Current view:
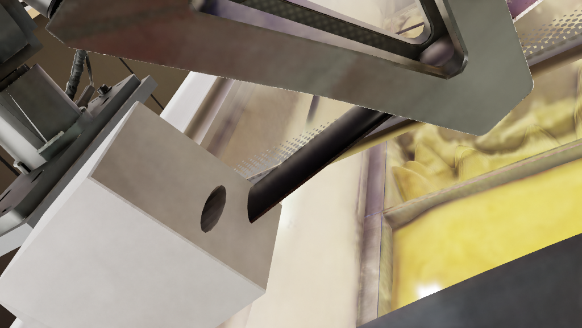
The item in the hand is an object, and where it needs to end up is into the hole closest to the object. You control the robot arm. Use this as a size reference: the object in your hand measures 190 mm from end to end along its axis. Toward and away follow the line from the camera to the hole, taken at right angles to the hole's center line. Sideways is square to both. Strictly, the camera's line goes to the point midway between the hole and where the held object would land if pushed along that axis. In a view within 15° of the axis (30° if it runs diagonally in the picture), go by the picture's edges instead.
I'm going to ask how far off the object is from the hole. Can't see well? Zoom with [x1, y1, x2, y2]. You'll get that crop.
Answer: [150, 68, 410, 328]
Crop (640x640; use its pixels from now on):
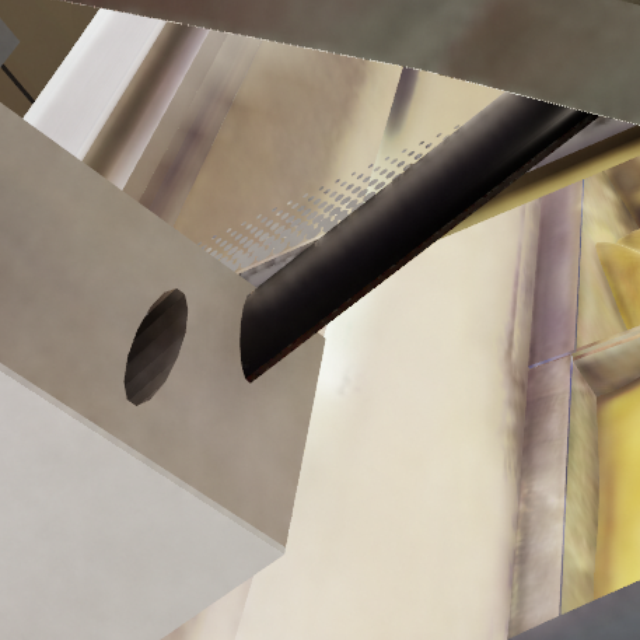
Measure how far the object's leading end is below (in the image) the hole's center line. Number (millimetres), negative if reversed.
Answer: +5.4
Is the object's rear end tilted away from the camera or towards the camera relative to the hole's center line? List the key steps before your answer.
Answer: If it were straight, the object would be seen about 53° from end-on
It's seen about 68° from end-on
Its rear end leans 68 - 53 = 15° away from the camera, so its leading end points towards the camera
So: Away
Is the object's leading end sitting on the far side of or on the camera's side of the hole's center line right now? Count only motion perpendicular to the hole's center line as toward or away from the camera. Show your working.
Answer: Leading end at (251, 334), hole at (157, 344)
Gap along the axis ≈ 16.6 mm
Pushed straight in, it lands at (150, 418)
Its miss has a component of 54.0 px towards the camera
Scale that way ≈ 6.49 px/mm
Offset = 54.0 / 6.49 = 8.3 mm
So: Camera's side
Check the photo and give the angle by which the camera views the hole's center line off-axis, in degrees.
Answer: 50°
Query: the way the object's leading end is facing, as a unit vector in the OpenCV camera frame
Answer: [-0.76, 0.59, 0.27]
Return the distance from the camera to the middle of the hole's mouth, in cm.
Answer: 14.5 cm
